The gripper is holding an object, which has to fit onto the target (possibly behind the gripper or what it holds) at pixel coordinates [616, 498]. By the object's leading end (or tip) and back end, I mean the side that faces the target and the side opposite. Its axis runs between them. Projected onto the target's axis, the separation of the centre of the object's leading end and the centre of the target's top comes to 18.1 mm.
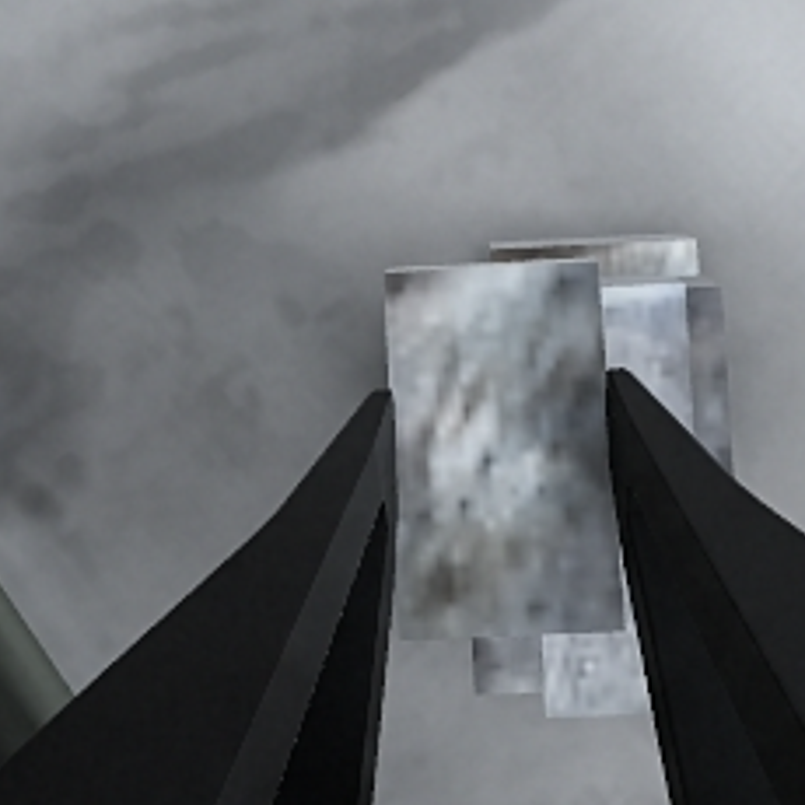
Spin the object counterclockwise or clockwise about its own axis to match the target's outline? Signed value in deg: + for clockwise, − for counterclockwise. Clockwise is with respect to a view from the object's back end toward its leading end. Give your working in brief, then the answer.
Across its leading end, its midline runs from (396, 440) to (606, 430)
Matched to the target, that would run from (396, 439) to (606, 432)
So it's rolled about 1° counterclockwise
=> 1
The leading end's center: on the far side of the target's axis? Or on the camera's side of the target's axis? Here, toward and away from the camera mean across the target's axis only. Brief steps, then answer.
Leading end at (501, 435), target at (616, 498)
Gap along the axis ≈ 18.1 mm
Pushed straight on, it lands at (499, 394)
Its miss has a component of 125.5 px towards the camera
Scale that way ≈ 5.77 px/mm
Offset = 125.5 / 5.77 = 21.8 mm
=> Camera's side
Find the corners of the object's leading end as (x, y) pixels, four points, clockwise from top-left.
(388, 268), (594, 257), (620, 612), (404, 621)
